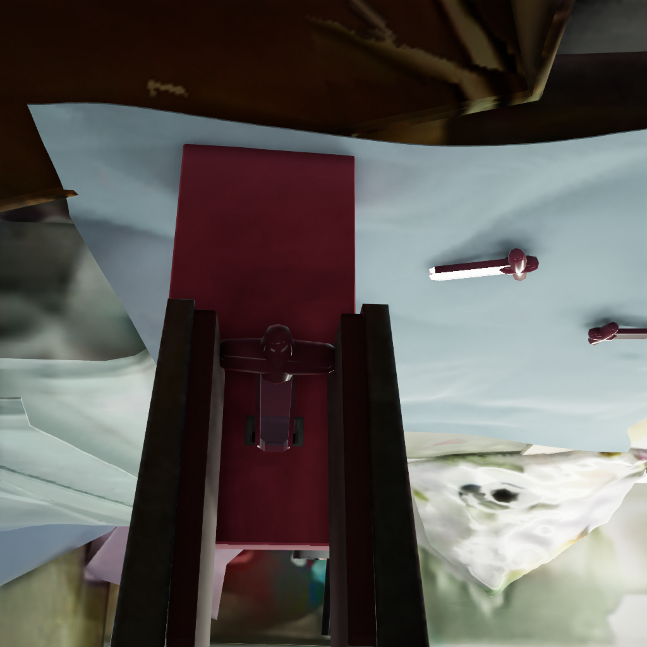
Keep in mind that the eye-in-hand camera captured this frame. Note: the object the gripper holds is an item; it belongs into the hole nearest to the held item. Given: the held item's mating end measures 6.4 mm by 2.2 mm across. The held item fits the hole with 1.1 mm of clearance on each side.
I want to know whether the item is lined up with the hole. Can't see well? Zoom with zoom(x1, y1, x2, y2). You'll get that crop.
zoom(190, 350, 370, 530)
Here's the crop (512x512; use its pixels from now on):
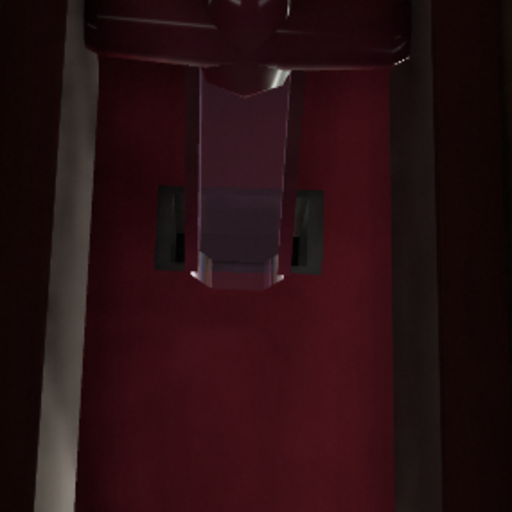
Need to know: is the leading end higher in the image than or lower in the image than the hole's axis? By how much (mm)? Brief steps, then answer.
Leading end at [237, 275], hole at [239, 229]
Gap along the axis ≈ 1.7 mm
Pushed straight in, it lands at [237, 280]
Its miss has a component of 50.4 px down in the image
Scale that way ≈ 15.87 px/mm
Offset = 50.4 / 15.87 = 3.2 mm
=> lower, 3.2 mm
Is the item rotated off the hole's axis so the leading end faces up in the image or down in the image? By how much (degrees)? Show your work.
Leading end at [237, 275]
20 mm back along its center line: [245, 81]
If it were straight, that would be at [243, 210]
The difference has a component of 134.3 px up in the image
At about 18.4 px/mm, that's 134.3 / 18.4 = 7.3 mm
Its tail end leans asin(7.3 / 20) = 21° that way, so its leading end points down in the image
=> down, 21°
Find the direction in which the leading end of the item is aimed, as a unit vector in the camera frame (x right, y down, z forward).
[-0.07, 0.66, 0.75]
